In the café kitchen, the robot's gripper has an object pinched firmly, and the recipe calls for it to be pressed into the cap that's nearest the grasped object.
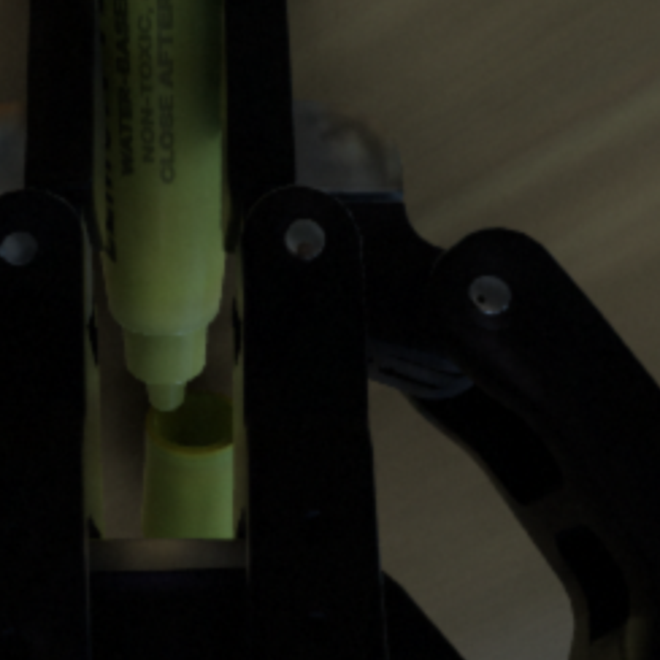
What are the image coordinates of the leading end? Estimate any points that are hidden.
(166, 410)
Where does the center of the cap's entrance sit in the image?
(195, 419)
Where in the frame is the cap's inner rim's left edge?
(154, 420)
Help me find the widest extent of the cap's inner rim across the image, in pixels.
83 px
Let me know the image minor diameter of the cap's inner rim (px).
52 px
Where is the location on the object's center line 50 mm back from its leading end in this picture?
(160, 107)
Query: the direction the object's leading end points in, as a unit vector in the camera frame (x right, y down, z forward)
[0.01, 0.84, 0.55]
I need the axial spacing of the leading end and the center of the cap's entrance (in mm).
2.1 mm
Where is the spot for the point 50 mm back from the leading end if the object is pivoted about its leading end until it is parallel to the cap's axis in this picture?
(156, 109)
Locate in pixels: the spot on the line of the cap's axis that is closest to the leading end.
(195, 409)
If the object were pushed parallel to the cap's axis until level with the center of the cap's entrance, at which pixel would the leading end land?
(167, 421)
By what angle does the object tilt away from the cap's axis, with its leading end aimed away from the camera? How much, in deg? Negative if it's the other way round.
-0.7
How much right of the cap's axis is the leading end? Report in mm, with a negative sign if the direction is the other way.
-4.5
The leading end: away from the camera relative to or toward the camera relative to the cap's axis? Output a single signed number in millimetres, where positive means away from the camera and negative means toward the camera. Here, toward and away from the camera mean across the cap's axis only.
-0.2
